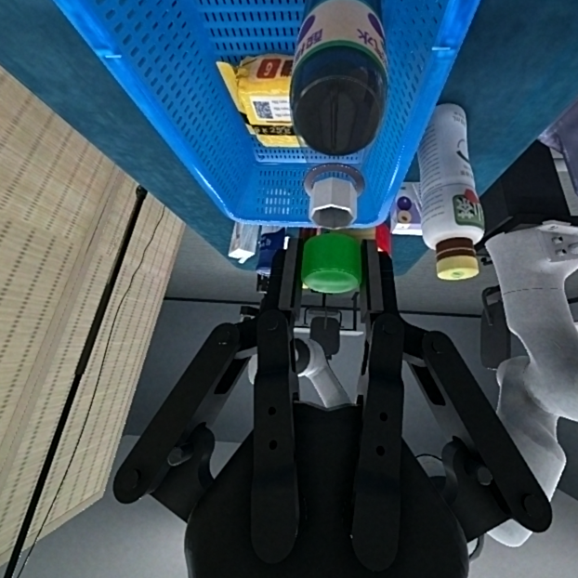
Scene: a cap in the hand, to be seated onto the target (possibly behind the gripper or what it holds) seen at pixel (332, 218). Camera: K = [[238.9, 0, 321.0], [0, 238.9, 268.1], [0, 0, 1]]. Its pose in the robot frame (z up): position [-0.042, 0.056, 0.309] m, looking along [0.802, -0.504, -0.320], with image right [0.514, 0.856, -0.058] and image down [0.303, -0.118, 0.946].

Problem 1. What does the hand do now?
Tilt the cap's rear end 9 degrees further from the camera, pivoting on its leading end. Move the cap 8 mm nearer to the camera. Then slide it straight on.
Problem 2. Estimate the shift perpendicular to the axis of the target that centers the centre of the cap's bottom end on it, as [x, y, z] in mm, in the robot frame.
[-6.9, 3.2, 0.0]
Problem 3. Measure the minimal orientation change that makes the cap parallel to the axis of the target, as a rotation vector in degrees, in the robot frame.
[5, 8, 0]
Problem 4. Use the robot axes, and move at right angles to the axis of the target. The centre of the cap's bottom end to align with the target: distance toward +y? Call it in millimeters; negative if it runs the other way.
3
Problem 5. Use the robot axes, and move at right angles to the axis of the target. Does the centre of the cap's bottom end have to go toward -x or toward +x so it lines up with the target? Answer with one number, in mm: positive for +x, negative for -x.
-7
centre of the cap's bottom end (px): x=332, y=250
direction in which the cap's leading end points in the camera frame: [0.05, -0.88, 0.47]
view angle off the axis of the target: 59 degrees
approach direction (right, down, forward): [0.06, -0.95, 0.32]
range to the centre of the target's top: 12.9 cm
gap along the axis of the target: 15 mm
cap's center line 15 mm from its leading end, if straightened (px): x=330, y=276
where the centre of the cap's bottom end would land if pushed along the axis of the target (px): x=333, y=225
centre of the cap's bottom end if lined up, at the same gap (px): x=331, y=244
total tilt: 9 degrees
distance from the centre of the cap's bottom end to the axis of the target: 8 mm
